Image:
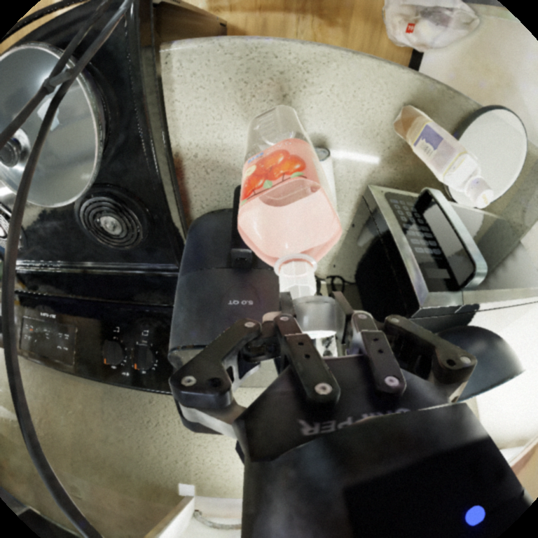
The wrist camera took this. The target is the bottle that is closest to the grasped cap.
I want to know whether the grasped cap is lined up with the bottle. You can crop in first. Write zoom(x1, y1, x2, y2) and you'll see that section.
zoom(260, 260, 380, 380)
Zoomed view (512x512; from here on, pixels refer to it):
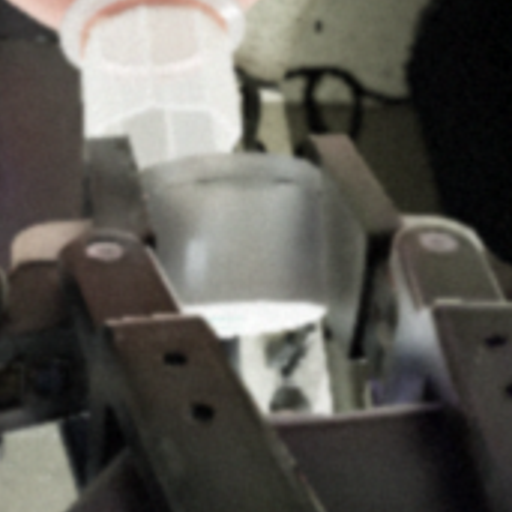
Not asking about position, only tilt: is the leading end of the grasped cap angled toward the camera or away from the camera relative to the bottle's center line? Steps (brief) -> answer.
If it were straight, the grasped cap would be seen about 63° from end-on
It's seen about 73° from end-on
Its rear end leans 73 - 63 = 10° away from the camera, so its leading end points toward the camera
Answer: toward
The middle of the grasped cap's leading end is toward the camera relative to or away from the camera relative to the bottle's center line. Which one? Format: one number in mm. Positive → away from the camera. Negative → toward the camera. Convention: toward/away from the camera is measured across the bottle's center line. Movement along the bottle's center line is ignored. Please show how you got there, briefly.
Leading end at [223, 181], bottle at [163, 144]
Gap along the axis ≈ 8.5 mm
Pushed straight on, it lands at [217, 135]
Its miss has a component of 2.1 px toward the camera
Scale that way ≈ 3.0 px/mm
Offset = 2.1 / 3.0 = 0.7 mm
Answer: -0.7
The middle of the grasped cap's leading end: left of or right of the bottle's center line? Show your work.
Leading end at [223, 181], bottle at [163, 144]
Gap along the axis ≈ 8.5 mm
Pushed straight on, it lands at [217, 135]
Its miss has a component of 55.1 px right
Scale that way ≈ 6.05 px/mm
Offset = 55.1 / 6.05 = 9.1 mm
Answer: right
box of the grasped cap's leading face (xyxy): [126, 149, 320, 208]
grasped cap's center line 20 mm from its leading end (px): [230, 303]
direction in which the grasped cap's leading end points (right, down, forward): [0.00, -0.90, 0.43]
